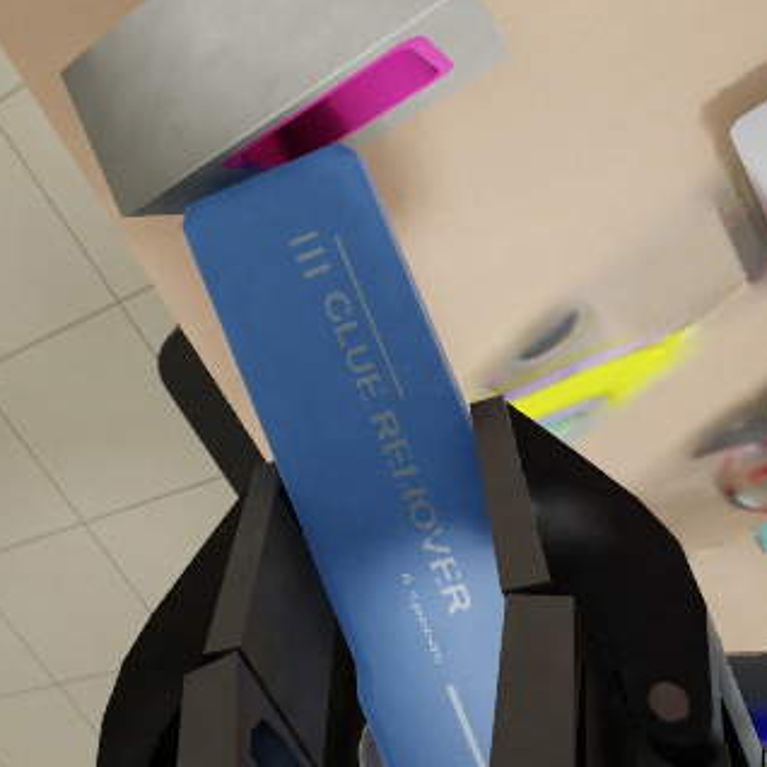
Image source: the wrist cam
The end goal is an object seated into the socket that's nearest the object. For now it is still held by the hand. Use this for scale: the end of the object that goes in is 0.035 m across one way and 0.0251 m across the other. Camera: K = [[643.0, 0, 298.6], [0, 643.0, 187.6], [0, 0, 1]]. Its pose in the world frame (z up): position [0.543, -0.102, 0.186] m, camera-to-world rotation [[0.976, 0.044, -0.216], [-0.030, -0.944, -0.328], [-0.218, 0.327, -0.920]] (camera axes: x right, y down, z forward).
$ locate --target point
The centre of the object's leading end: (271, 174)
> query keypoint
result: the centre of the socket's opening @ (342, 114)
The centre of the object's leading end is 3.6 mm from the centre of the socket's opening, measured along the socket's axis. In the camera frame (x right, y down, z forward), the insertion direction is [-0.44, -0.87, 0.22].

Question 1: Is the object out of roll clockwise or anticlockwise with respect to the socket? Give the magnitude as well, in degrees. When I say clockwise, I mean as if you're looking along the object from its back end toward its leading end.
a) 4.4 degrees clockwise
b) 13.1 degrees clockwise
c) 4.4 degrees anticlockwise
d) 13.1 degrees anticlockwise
b
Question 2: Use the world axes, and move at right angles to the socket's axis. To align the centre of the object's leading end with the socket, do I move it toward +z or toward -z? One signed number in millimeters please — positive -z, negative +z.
+3
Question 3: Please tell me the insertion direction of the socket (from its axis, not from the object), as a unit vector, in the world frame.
[-0.51, 0.77, -0.39]
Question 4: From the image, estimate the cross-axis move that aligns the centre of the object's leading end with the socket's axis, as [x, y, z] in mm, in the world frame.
[15.1, 8.4, -3.4]
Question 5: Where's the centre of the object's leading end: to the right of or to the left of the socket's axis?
Left
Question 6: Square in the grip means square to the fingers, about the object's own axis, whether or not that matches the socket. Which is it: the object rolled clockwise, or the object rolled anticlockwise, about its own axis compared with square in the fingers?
Clockwise
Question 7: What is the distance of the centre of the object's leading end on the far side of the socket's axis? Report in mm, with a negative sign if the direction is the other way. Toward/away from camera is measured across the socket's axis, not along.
+2
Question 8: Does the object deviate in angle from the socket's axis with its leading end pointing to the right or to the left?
Right
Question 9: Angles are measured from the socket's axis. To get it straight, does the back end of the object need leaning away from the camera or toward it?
Toward the camera
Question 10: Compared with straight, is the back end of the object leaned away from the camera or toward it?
Away from the camera
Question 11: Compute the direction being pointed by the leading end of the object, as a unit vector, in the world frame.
[-0.42, 0.87, -0.26]
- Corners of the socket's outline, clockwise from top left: (231, 159), (406, 43), (442, 73), (295, 166)
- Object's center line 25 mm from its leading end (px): (320, 294)
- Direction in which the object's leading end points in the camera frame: [-0.38, -0.92, 0.05]
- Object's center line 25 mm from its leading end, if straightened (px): (328, 291)
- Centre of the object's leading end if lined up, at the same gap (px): (350, 130)
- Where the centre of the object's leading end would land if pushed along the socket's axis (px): (263, 158)
